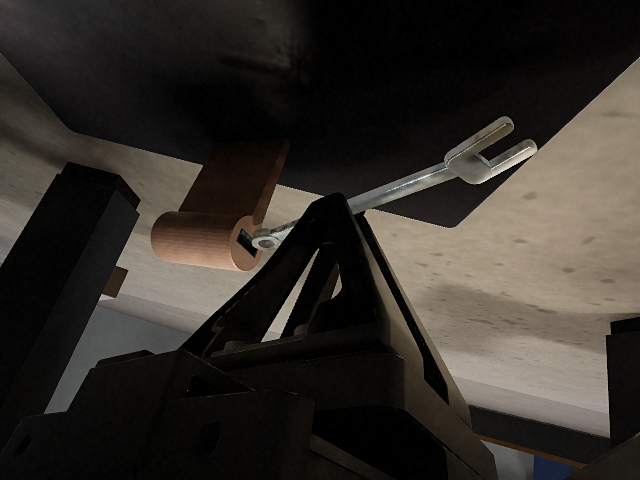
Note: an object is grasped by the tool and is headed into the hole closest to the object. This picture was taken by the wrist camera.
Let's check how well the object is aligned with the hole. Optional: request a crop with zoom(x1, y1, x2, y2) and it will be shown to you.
zoom(220, 190, 320, 290)
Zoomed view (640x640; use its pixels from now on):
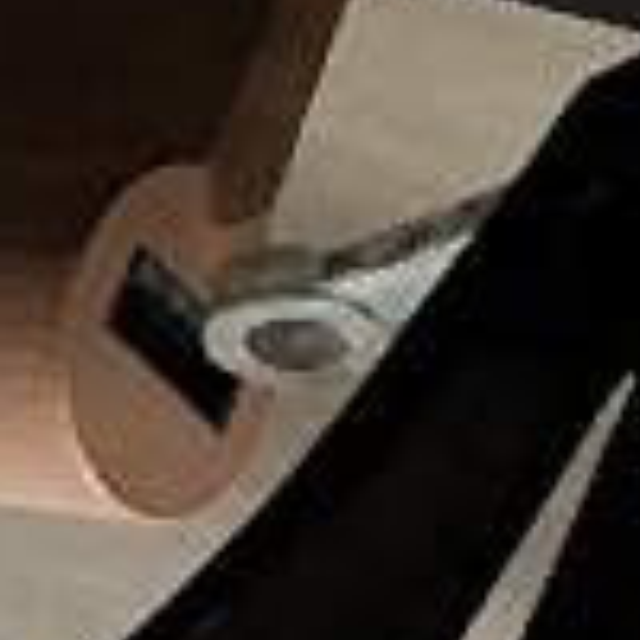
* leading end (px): [229, 345]
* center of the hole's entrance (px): [181, 341]
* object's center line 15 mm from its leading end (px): [401, 280]
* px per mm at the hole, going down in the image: 14.5
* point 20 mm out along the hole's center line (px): [432, 364]
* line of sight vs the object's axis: 52°
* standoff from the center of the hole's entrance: 4.0 mm
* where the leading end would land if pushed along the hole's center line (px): [181, 341]
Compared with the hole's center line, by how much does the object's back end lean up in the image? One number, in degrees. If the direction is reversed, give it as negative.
20
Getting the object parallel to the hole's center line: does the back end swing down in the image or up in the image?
down
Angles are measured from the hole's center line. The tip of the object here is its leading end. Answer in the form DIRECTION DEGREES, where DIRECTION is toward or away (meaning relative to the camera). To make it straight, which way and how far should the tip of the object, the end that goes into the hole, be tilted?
toward 6
